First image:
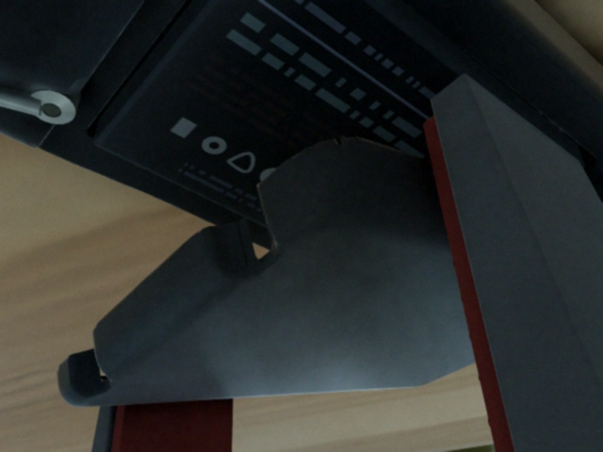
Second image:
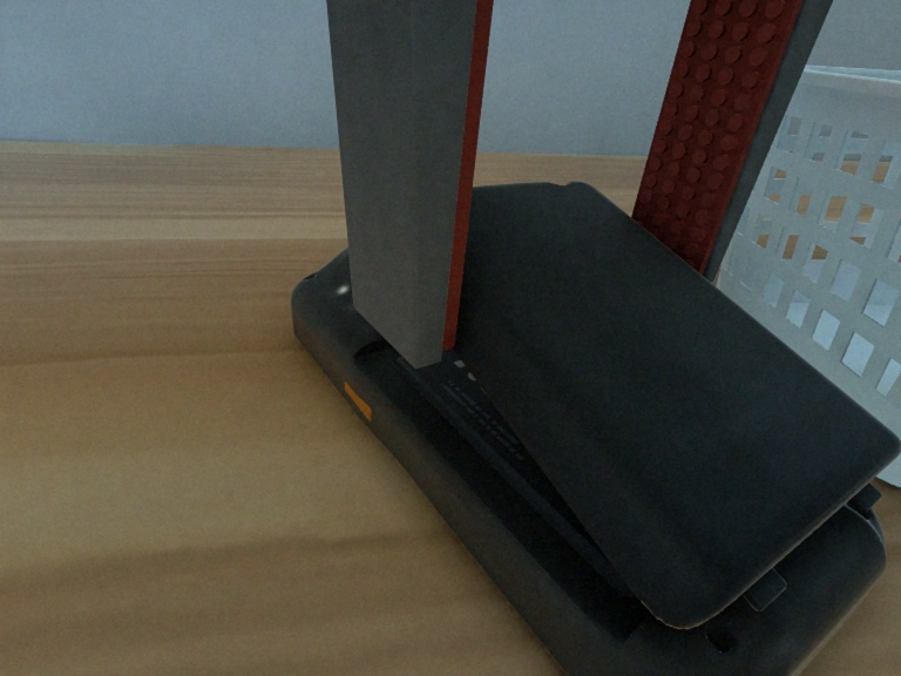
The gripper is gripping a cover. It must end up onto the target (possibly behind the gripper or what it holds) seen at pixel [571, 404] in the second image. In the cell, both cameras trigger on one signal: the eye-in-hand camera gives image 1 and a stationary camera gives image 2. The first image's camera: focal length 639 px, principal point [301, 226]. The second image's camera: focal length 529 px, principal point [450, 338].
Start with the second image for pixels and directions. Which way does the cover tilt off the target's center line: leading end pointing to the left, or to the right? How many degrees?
left, 15 degrees
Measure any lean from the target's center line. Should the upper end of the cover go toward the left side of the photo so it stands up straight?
Yes
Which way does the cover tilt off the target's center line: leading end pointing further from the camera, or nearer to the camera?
further
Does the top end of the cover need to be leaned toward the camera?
No
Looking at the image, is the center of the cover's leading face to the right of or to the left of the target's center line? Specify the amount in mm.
right, 5.7 mm
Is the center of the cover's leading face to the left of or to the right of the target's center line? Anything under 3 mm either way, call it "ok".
right
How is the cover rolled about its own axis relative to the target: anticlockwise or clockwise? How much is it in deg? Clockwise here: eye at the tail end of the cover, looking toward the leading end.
0 degrees
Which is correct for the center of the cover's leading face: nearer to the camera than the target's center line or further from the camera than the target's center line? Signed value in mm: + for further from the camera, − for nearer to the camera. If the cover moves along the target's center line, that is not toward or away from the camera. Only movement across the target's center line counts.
-9.4
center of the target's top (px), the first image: [345, 157]
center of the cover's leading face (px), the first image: [379, 302]
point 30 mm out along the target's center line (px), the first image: [354, 303]
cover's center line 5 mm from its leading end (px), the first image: [388, 329]
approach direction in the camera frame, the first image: [-0.01, -0.80, 0.60]
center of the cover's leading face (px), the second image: [615, 337]
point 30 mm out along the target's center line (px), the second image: [597, 285]
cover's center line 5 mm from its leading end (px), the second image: [628, 318]
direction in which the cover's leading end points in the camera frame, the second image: [-0.25, 0.70, 0.67]
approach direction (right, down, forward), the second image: [-0.06, 0.86, 0.51]
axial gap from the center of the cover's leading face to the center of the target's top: 24.2 mm
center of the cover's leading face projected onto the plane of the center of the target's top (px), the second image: [591, 435]
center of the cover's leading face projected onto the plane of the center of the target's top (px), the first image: [369, 192]
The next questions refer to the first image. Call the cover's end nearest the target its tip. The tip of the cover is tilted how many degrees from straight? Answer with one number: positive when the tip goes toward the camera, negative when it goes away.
+11°
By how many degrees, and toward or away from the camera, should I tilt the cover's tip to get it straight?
11 degrees, away from the camera.
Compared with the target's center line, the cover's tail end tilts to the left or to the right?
right
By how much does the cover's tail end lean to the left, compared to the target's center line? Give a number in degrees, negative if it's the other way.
-13
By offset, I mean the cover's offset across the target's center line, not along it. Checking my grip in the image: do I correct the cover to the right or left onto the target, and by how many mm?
Left, 3.9 mm
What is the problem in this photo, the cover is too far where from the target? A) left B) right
B
